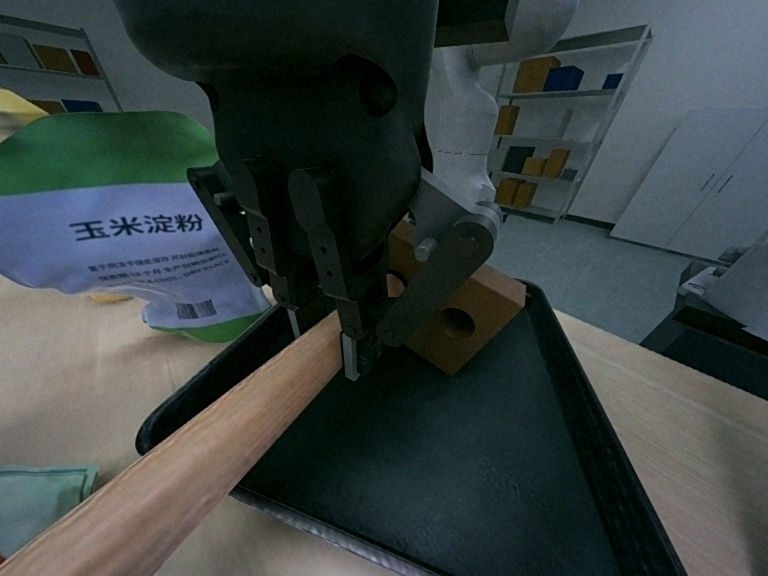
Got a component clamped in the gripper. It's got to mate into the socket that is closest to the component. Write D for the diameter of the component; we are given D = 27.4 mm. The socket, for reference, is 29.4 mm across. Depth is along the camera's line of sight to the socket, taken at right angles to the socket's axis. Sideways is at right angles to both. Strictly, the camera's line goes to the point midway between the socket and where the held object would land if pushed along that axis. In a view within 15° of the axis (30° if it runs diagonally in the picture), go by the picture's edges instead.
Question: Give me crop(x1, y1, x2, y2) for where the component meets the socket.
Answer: crop(290, 240, 420, 370)
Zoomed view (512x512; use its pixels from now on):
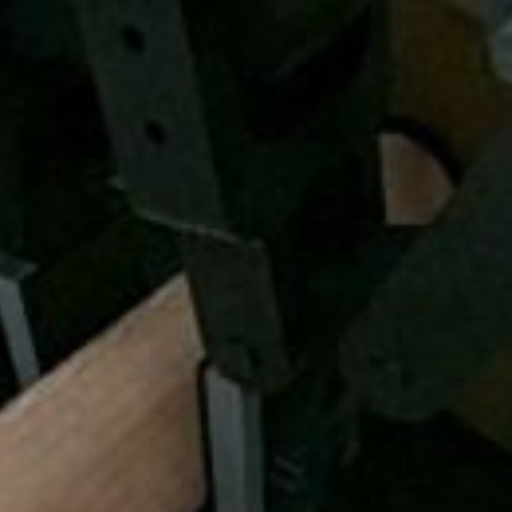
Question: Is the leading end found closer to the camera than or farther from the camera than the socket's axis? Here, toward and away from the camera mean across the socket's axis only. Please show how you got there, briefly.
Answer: Leading end at [396, 191], socket at [401, 176]
Gap along the axis ≈ 1.5 mm
Pushed straight in, it lands at [399, 187]
Its miss has a component of 9.1 px farther from the camera
Scale that way ≈ 3.5 px/mm
Offset = 9.1 / 3.5 = 2.6 mm
Answer: Farther
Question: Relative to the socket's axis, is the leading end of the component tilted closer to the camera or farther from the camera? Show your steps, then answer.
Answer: Leading end at [396, 191]
50 mm back along its center line: [265, 311]
If it were straight, that would be at [261, 330]
The difference has a component of 15.0 px closer to the camera
At about 3.5 px/mm, that's 15.0 / 3.5 = 4.3 mm
Its tail end leans asin(4.3 / 50) = 5° that way, so its leading end points farther from the camera
Answer: Farther
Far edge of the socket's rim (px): [367, 212]
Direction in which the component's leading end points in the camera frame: [0.47, -0.41, 0.78]
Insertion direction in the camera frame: [0.49, -0.48, 0.73]
